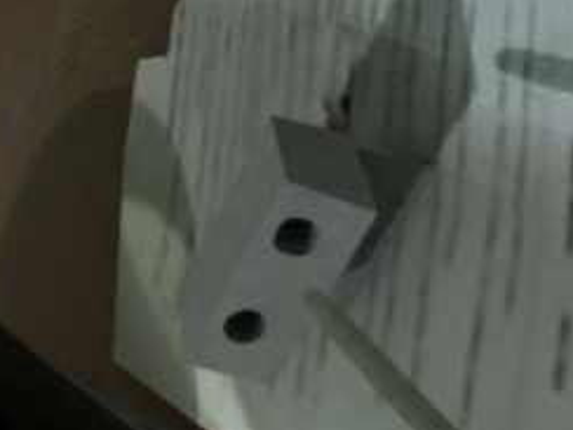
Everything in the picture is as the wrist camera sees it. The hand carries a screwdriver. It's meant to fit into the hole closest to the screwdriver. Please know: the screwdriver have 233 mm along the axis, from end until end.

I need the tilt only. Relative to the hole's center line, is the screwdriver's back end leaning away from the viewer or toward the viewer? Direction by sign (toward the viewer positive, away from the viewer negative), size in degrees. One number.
7
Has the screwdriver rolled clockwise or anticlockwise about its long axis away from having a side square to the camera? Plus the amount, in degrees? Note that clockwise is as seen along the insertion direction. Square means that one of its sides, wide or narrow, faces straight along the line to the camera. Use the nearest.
Can't tell exactly from this view: somewhere between 7 degrees clockwise and 25 degrees anticlockwise. I'd look again from closer, or from another side.
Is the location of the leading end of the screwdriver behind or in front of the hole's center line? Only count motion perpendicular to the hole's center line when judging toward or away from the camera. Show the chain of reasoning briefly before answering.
Leading end at (306, 290), hole at (296, 237)
Gap along the axis ≈ 28.7 mm
Pushed straight in, it lands at (289, 219)
Its miss has a component of 19.4 px toward the viewer
Scale that way ≈ 3.43 px/mm
Offset = 19.4 / 3.43 = 5.7 mm
=> in front
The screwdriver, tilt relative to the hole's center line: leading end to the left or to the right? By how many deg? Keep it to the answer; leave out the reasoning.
left, 16 degrees
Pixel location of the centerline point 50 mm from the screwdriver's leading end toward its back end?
(413, 406)
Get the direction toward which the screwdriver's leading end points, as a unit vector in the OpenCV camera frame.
[-0.50, -0.39, 0.77]
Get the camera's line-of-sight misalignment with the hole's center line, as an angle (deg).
35 degrees
